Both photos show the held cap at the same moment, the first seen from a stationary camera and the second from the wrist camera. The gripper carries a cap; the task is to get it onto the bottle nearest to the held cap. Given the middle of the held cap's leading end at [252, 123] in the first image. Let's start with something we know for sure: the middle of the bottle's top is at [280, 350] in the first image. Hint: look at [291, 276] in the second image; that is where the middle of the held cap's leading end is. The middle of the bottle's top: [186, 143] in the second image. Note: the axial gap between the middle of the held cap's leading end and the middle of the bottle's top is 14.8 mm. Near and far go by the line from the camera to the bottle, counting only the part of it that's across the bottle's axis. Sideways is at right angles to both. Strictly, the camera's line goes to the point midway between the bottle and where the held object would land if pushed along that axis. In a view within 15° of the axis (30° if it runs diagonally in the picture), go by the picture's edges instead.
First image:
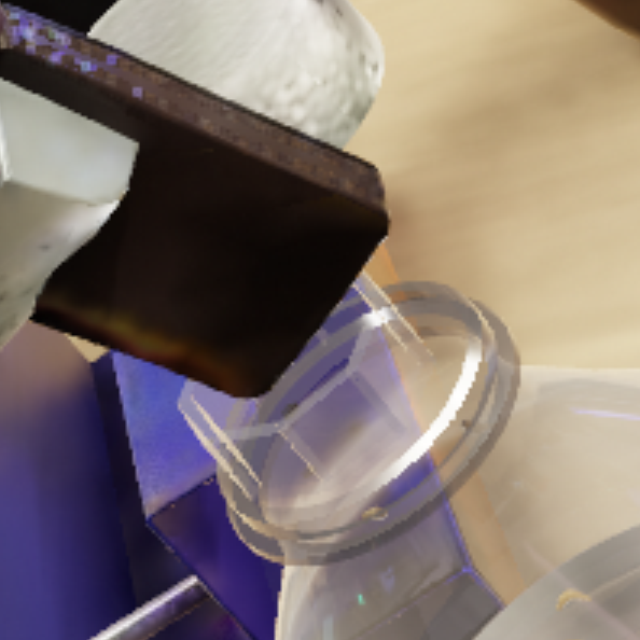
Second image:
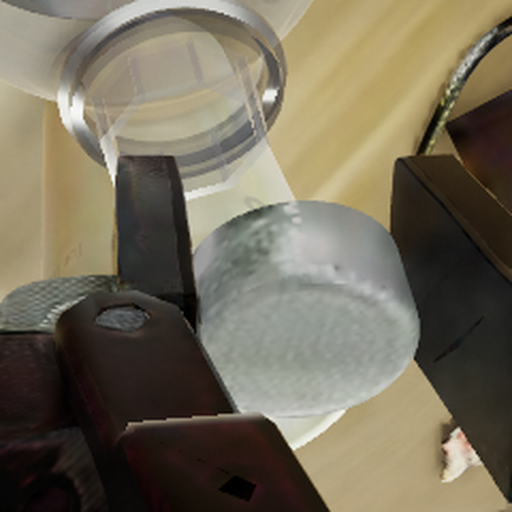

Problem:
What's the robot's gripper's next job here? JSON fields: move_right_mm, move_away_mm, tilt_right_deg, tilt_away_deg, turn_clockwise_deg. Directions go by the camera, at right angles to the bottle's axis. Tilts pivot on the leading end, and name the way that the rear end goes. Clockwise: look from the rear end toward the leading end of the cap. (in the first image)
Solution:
{"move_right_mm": -10.4, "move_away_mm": -8.0, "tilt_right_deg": 0, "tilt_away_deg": 4, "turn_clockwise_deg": 0}
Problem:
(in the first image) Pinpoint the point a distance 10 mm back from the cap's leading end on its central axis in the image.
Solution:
[189, 43]
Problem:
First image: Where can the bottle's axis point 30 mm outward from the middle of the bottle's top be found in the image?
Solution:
[77, 106]
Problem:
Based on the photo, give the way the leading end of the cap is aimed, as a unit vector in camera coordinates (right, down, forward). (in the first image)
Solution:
[0.48, 0.66, 0.57]
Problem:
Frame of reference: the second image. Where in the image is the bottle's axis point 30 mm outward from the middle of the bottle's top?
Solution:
[239, 350]
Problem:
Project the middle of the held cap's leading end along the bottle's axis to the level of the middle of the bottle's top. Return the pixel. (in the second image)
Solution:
[262, 182]
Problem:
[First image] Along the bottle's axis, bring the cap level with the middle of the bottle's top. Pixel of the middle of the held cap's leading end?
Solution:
[343, 238]
